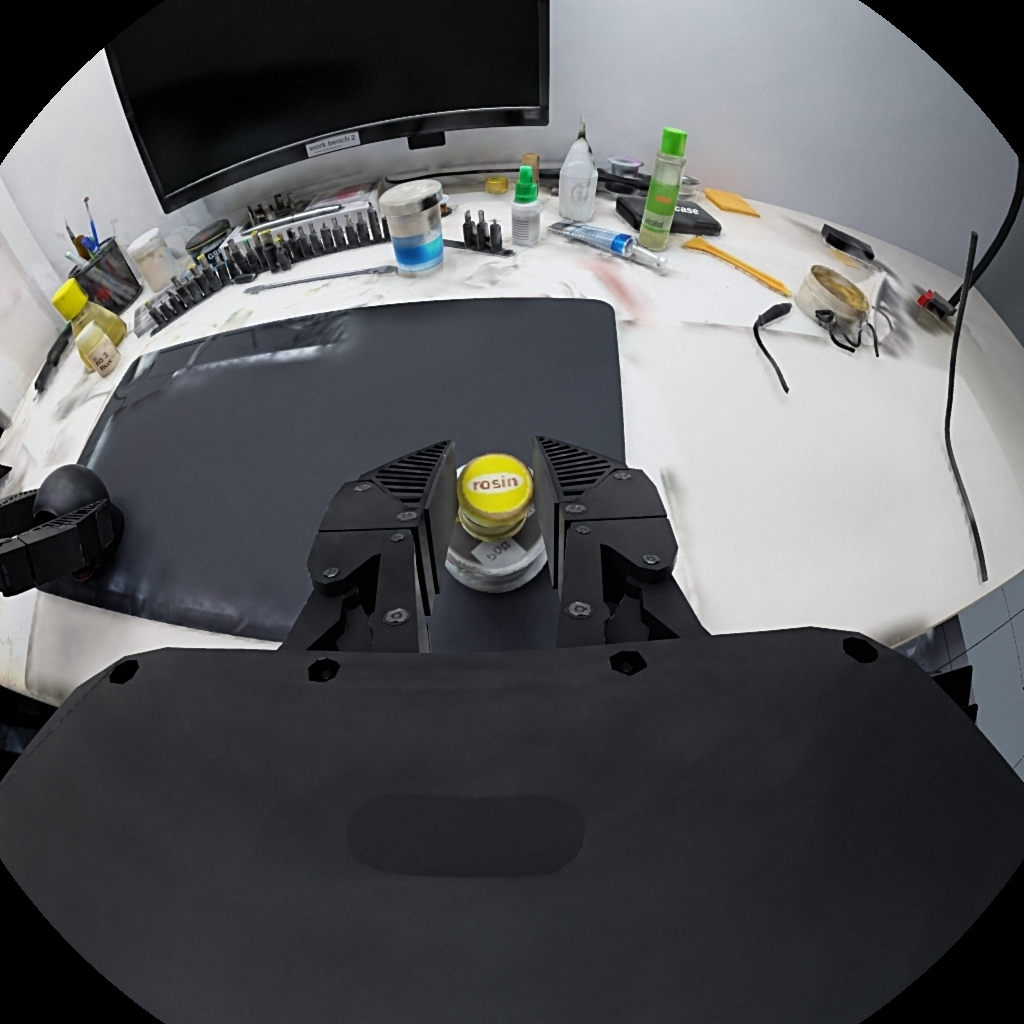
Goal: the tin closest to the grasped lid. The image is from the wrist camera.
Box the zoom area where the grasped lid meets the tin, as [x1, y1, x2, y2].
[440, 430, 570, 560]
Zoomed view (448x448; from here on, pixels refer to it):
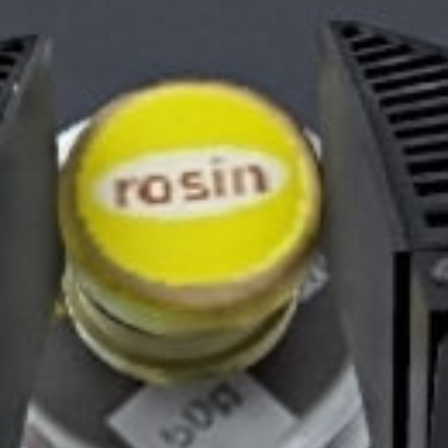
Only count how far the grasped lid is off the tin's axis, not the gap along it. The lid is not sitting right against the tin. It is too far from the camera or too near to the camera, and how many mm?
Too near to the camera, by 2.8 mm.
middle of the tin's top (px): (176, 236)
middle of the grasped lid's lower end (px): (193, 219)
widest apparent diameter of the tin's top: 221 px
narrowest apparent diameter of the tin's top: 192 px
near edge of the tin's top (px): (189, 336)
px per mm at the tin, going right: 8.2
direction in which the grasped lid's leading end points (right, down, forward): [0.00, 0.44, 0.90]
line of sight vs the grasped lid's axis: 28.9 degrees
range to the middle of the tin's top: 17.8 cm
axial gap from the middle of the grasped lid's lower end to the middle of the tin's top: 8.7 mm
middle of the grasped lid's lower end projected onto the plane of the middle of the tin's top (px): (196, 254)
